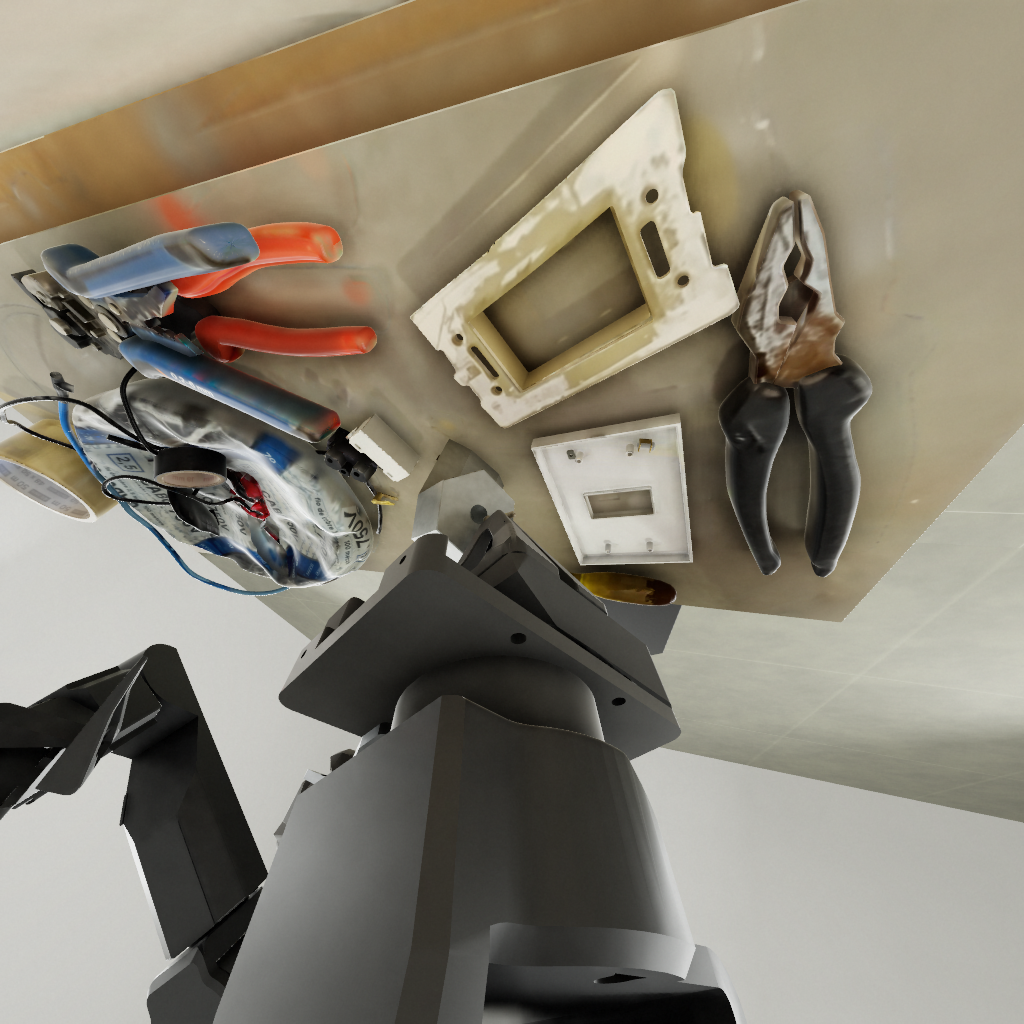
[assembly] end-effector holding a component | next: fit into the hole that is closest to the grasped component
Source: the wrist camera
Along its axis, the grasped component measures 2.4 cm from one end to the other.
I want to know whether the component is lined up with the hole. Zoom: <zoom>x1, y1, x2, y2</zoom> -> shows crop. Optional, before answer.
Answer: <zoom>420, 480, 520, 580</zoom>
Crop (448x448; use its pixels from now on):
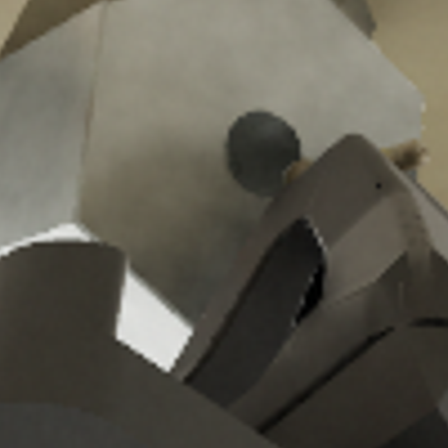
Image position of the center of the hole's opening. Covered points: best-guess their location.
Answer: [264, 153]
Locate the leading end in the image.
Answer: [300, 187]
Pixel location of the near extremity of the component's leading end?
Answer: [279, 194]
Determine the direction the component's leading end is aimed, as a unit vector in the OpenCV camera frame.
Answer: [-0.59, 0.18, 0.79]
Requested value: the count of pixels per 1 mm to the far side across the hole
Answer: 7.1
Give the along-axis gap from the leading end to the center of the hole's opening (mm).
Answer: 1.6
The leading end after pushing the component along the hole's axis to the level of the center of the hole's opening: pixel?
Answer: [293, 189]
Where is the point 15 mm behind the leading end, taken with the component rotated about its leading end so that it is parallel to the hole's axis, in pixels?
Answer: [371, 164]
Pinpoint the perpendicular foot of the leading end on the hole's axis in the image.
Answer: [271, 151]
